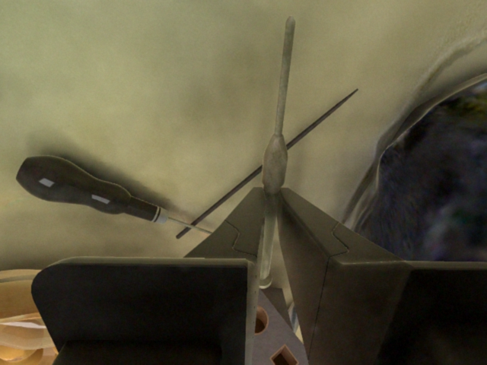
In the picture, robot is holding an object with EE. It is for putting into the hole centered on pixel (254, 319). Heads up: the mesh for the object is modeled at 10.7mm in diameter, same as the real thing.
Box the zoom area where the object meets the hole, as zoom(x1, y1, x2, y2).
zoom(180, 240, 300, 360)
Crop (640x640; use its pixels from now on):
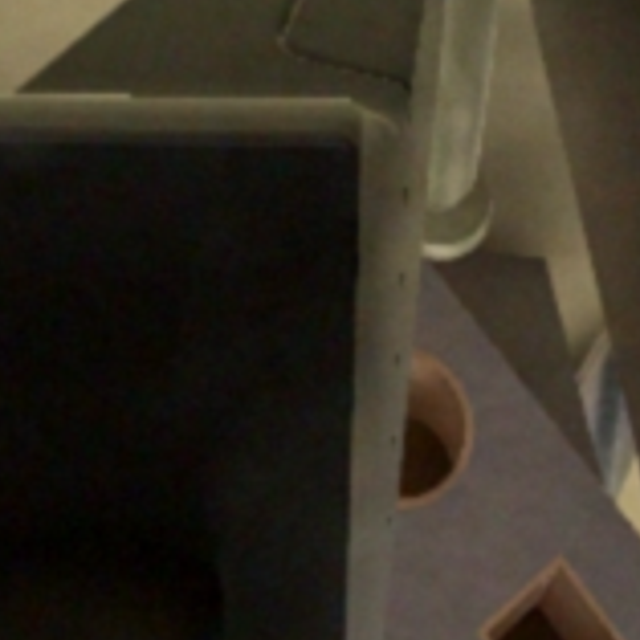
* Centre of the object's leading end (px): [435, 217]
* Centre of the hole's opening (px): [399, 425]
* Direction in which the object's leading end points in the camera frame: [-0.01, 0.76, 0.65]
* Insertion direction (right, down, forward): [0.01, 0.64, 0.77]
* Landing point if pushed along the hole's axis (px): [425, 307]
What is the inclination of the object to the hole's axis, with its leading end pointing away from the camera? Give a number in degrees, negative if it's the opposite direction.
-10
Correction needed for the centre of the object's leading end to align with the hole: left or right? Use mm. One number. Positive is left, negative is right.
1.5
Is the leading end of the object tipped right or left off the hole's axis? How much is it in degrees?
0°
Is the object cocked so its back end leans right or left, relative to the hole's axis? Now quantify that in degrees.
0°
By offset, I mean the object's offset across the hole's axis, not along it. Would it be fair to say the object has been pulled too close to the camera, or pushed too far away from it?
pushed
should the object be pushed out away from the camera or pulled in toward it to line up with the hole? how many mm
pulled in toward the camera, 12.7 mm
